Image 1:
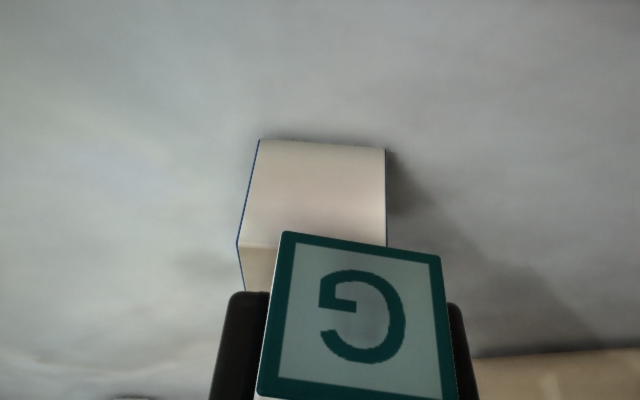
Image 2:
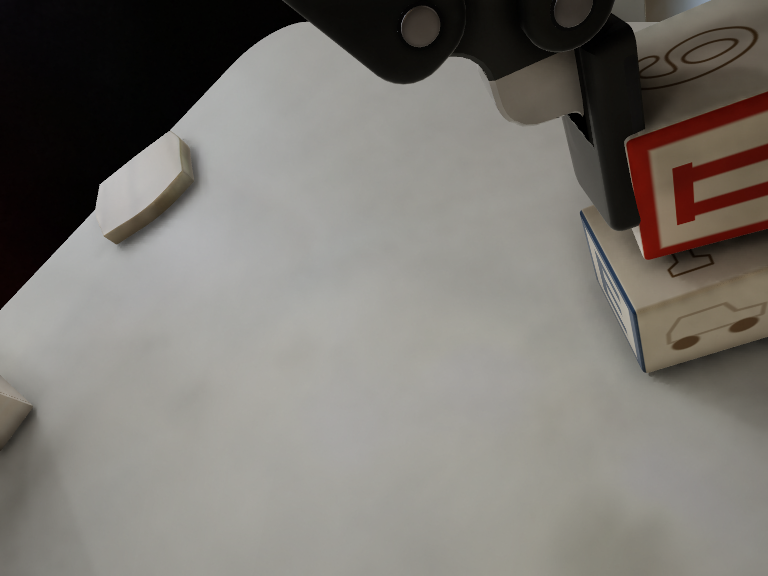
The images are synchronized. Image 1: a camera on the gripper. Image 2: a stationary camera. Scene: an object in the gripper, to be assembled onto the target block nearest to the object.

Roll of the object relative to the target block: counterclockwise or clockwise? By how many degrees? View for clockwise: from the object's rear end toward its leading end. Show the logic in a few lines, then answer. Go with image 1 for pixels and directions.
Across its leading end, its midline runs from [273, 273] to [416, 295]
Matched to the target block, that would run from [273, 278] to [419, 290]
So it's rolled about 7° clockwise
Answer: clockwise, 7°
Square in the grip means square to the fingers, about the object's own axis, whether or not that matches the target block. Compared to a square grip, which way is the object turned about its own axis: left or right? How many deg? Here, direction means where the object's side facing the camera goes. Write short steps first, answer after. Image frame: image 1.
Across its leading end, its midline runs from [273, 273] to [416, 295]
Square in the fingers, that would run from [273, 279] to [419, 290]
So it's rolled about 8° right
Answer: right, 8°
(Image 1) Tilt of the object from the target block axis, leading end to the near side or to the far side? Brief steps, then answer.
Leading end at [346, 284]
20 mm back along its center line: [342, 380]
If it were straight, that would be at [341, 384]
The difference has a component of 3.1 px to the near side
At about 1.81 px/mm, that's 3.1 / 1.81 = 1.7 mm
Its rear end leans asin(1.7 / 20) = 5° that way, so its leading end points to the far side
Answer: far side
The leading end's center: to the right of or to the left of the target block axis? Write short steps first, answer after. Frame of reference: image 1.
Leading end at [346, 284], target block at [309, 287]
Gap along the axis ≈ 1.8 mm
Pushed straight on, it lands at [346, 277]
Its miss has a component of 35.7 px right
Scale that way ≈ 4.71 px/mm
Offset = 35.7 / 4.71 = 7.6 mm
Answer: right
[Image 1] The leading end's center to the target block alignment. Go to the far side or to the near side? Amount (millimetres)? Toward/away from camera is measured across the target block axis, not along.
far side, 5.9 mm
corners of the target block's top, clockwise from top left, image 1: [233, 244], [389, 257], [371, 322], [246, 311]
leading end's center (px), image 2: [703, 187]
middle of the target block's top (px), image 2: [678, 228]
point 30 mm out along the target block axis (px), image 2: [675, 113]
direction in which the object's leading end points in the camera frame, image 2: [0.45, 0.58, 0.67]
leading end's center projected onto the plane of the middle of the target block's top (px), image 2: [703, 193]
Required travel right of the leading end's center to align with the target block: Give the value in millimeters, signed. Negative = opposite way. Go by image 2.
-4.3
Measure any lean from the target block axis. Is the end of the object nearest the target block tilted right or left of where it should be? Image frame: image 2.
right
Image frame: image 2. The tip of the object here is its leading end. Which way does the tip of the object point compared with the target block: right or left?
Right
